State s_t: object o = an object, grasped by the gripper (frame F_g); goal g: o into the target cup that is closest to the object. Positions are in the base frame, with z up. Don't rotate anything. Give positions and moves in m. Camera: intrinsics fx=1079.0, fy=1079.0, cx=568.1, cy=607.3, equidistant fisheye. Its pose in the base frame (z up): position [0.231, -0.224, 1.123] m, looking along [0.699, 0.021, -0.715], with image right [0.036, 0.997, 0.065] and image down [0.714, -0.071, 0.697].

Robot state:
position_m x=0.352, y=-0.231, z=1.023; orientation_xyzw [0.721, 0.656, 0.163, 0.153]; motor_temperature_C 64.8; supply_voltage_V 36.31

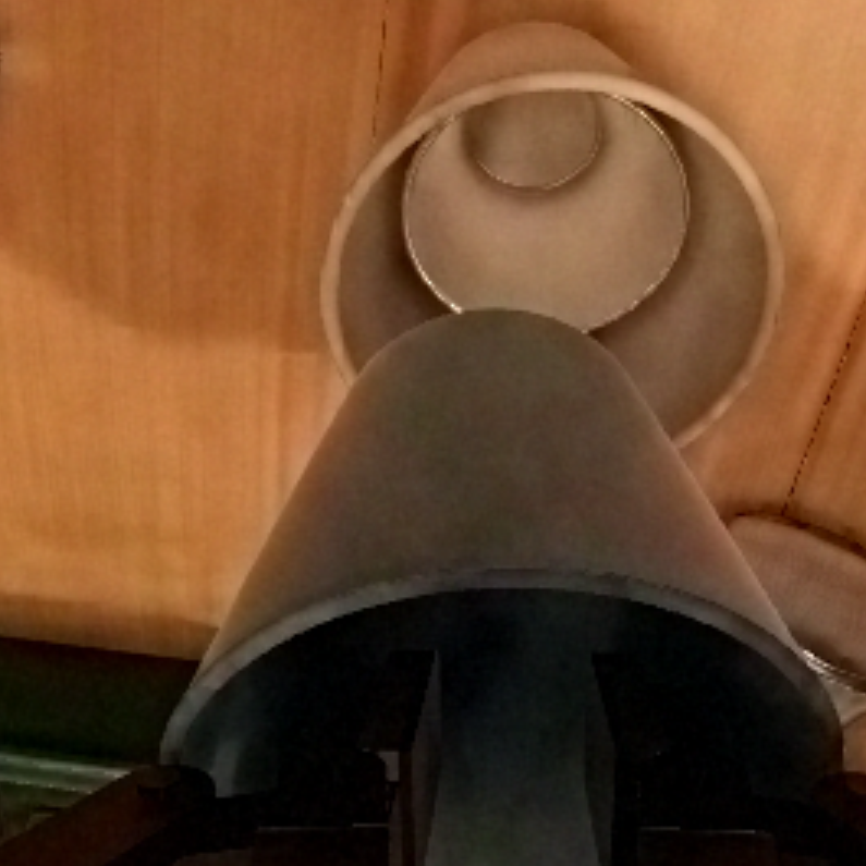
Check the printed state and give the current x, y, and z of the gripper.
x=0.352, y=-0.231, z=1.023
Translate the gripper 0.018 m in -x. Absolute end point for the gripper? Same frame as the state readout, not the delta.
x=0.334, y=-0.231, z=1.023
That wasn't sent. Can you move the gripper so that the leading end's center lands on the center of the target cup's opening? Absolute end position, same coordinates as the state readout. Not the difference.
x=0.346, y=-0.218, z=0.989
